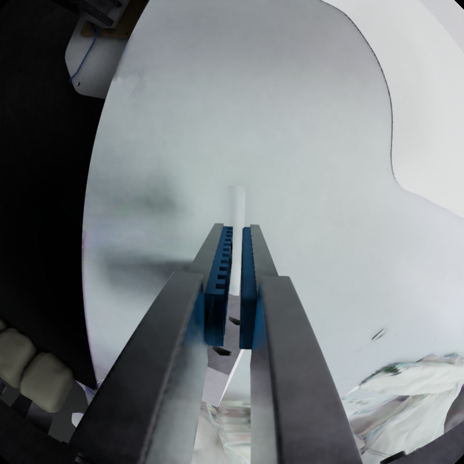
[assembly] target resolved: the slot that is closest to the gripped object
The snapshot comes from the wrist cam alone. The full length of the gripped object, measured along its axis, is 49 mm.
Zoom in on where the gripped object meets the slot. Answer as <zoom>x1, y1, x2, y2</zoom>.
<zoom>180, 220, 310, 350</zoom>
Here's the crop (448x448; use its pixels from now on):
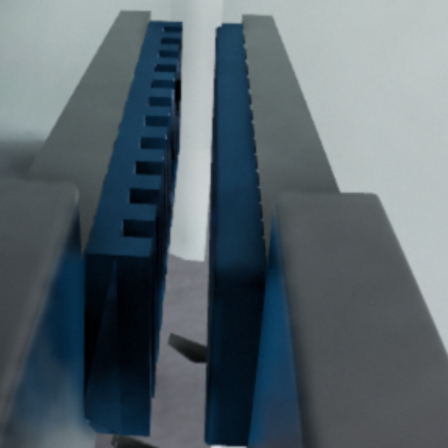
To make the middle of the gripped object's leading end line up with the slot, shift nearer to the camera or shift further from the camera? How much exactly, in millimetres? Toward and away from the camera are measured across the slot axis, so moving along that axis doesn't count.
1 mm nearer
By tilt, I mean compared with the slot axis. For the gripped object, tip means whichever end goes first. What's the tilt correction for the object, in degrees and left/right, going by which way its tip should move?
10° left
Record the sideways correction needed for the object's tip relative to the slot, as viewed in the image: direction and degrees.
Left, 10°
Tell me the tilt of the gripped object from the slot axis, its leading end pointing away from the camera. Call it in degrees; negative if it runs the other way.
-4
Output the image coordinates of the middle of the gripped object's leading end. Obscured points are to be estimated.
[186, 256]
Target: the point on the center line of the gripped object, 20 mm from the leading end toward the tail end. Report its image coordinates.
[189, 119]
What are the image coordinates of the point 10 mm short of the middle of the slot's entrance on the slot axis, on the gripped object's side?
[208, 303]
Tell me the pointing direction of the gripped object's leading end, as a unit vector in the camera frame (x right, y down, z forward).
[-0.02, 0.94, 0.33]
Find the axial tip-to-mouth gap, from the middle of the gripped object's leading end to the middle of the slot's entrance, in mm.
16
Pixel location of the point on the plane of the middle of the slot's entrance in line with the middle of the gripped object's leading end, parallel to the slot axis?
[167, 338]
